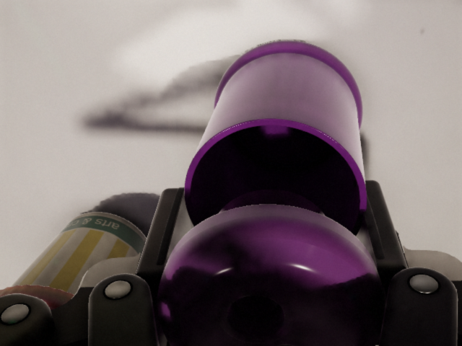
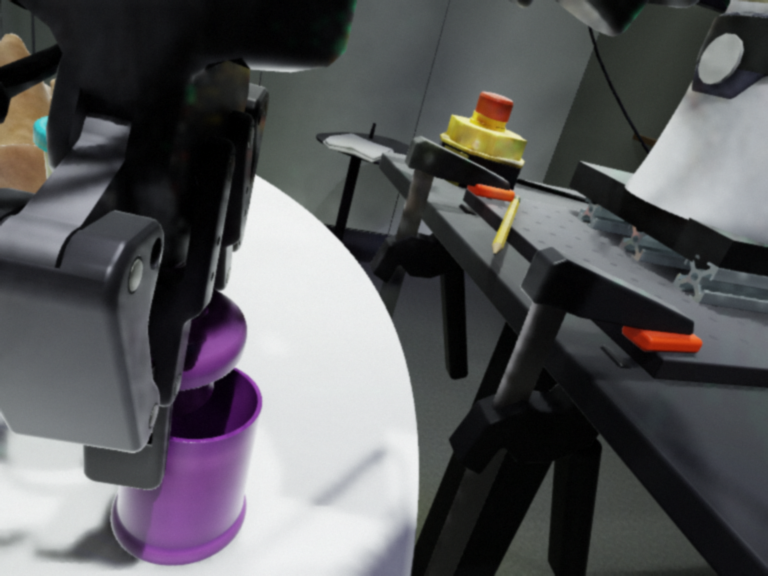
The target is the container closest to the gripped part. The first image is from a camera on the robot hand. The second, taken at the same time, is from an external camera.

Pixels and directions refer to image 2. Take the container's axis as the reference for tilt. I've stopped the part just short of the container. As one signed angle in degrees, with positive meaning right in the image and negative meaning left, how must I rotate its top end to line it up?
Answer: 2.2°

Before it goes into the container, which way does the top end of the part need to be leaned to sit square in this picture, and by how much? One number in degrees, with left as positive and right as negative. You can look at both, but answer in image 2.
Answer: -2.2°

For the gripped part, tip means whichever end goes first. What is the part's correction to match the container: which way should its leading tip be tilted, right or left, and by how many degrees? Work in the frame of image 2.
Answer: Left, 2.2 degrees

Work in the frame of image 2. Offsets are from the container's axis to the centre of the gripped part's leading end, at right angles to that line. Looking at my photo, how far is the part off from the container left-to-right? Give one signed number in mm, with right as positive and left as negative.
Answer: -9.4 mm

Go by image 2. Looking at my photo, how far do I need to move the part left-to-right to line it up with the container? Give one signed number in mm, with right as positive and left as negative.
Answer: +9.4 mm

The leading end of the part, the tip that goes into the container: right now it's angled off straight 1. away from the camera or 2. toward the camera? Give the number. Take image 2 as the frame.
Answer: 1

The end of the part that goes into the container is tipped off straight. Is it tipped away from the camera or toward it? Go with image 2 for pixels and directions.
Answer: away

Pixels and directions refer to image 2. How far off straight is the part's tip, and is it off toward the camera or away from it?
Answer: 3.8°, away from the camera

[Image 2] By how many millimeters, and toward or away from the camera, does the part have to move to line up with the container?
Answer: 2.9 mm toward the camera.

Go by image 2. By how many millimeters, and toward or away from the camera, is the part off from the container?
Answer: 2.9 mm away from the camera.

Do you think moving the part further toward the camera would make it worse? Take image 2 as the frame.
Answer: No
